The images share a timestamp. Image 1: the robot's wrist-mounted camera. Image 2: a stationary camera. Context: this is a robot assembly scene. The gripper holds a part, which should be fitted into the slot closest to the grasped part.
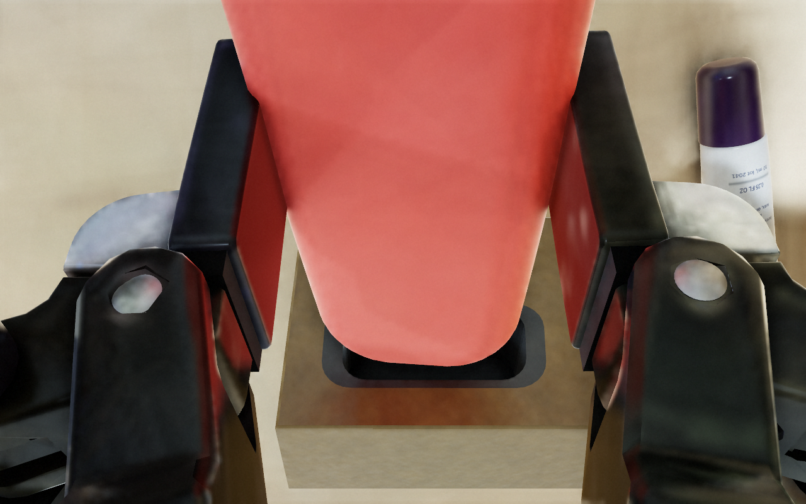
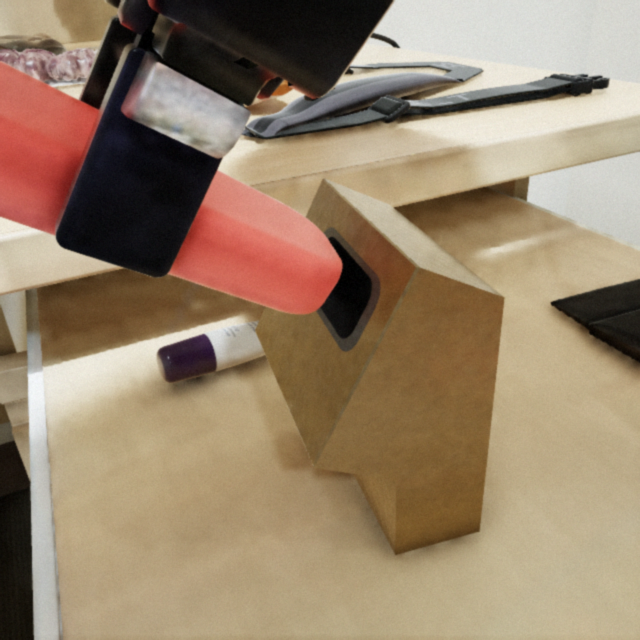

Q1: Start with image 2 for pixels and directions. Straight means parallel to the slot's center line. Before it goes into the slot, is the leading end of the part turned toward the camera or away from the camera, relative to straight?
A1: away
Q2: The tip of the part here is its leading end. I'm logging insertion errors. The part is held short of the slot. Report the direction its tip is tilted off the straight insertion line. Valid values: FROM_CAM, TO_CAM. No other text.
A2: FROM_CAM
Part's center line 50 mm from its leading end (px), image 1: (414, 159)
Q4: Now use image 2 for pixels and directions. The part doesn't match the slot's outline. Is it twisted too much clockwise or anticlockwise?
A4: clockwise
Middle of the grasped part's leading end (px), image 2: (323, 271)
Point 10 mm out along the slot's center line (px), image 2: (304, 273)
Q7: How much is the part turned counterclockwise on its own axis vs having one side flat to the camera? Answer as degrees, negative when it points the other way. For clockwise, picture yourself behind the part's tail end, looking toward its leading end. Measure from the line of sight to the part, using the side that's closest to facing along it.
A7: -20
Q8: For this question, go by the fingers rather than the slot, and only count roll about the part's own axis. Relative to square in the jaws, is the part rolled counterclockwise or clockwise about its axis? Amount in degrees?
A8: Clockwise, 5°
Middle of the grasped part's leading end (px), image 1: (421, 336)
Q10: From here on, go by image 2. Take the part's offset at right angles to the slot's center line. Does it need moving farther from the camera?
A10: Yes.
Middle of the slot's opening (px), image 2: (336, 283)
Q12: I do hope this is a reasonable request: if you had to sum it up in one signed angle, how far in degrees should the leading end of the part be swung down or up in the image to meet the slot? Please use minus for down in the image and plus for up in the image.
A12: +4°
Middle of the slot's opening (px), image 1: (435, 343)
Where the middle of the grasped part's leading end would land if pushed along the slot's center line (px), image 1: (420, 355)
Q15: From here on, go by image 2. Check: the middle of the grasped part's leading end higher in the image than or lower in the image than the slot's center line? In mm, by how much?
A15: Higher, 2.0 mm
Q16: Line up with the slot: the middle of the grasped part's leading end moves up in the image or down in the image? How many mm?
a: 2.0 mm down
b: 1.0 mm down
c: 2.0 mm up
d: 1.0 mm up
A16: a
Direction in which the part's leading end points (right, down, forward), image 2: [0.80, 0.30, 0.52]
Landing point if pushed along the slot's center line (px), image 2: (344, 278)
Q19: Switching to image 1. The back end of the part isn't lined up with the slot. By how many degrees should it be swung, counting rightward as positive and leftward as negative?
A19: +3°
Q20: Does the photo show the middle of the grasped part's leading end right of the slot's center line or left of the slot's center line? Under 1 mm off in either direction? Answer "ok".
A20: Left
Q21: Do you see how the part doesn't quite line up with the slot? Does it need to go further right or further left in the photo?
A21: It needs to go further right.
